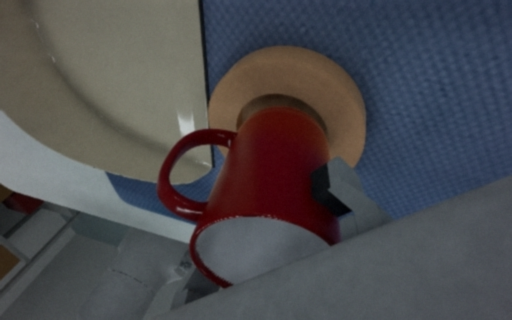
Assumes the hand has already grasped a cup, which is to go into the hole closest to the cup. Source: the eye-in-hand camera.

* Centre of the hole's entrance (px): (280, 136)
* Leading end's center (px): (281, 144)
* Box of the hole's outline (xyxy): [236, 94, 328, 171]
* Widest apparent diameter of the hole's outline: 94 px
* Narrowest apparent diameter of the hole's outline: 74 px
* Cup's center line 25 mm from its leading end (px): (278, 166)
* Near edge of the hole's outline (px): (295, 97)
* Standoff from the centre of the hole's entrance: 9 mm
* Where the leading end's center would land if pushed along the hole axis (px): (284, 136)

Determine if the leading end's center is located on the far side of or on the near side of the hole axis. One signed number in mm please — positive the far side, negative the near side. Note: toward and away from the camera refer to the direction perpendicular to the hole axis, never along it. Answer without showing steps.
-1

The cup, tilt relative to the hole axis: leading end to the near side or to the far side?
Far side

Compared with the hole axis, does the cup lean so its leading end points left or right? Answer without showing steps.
Left

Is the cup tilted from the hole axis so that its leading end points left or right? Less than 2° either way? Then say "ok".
Left
